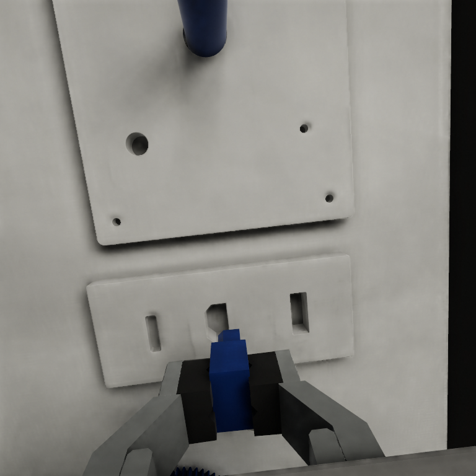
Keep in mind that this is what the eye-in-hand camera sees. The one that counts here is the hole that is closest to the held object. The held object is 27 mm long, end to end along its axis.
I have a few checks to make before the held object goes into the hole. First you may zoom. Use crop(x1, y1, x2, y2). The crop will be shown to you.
crop(140, 300, 290, 450)
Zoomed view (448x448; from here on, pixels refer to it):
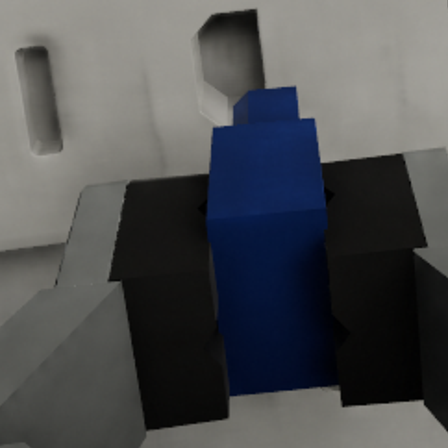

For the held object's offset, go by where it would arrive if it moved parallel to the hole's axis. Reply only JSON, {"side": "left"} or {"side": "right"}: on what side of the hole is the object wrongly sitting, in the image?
{"side": "right"}

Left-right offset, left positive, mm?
-5.3 mm

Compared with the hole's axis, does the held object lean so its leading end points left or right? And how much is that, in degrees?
right, 1 degree

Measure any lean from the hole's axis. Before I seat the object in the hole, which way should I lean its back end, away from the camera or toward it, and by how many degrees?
Toward the camera, by 4 degrees.

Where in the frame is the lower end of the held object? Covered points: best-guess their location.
[269, 146]

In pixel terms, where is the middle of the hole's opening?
[229, 72]

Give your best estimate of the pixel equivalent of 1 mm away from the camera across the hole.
6.3

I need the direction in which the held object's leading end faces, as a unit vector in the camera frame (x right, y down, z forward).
[-0.05, -0.24, 0.97]

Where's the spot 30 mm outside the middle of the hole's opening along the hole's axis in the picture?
[226, 185]

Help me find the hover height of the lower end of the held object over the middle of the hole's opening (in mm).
20.2 mm

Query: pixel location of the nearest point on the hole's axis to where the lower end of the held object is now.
[227, 142]

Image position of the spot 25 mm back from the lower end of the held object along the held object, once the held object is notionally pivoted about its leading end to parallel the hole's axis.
[277, 276]

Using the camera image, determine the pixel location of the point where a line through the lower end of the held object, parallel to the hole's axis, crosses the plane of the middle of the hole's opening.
[265, 76]
